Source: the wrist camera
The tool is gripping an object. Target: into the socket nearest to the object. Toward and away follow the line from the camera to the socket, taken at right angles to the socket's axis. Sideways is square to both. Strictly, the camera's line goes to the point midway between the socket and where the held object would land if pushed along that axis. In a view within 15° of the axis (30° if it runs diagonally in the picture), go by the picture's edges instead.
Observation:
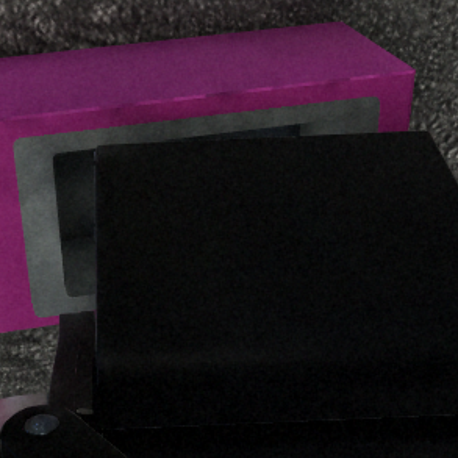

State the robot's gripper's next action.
Swing the object's rear end 13° right and 6° to the near side, pivoting on its leading end. Move the object 10.7 mm left and 4.8 mm to the far side. Then guide it straight in.

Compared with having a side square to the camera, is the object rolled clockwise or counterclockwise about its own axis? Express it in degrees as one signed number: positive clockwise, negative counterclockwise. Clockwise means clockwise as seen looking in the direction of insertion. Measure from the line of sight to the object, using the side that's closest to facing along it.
15

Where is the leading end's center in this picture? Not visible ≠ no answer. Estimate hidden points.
(256, 209)

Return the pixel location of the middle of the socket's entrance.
(202, 210)

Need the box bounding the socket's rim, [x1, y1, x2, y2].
[51, 117, 346, 298]

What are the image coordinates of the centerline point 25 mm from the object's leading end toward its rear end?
(276, 288)

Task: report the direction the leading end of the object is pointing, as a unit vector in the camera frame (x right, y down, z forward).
[-0.02, -0.62, 0.78]

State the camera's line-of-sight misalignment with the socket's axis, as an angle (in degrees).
32

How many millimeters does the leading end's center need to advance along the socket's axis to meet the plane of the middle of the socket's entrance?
19.0 mm
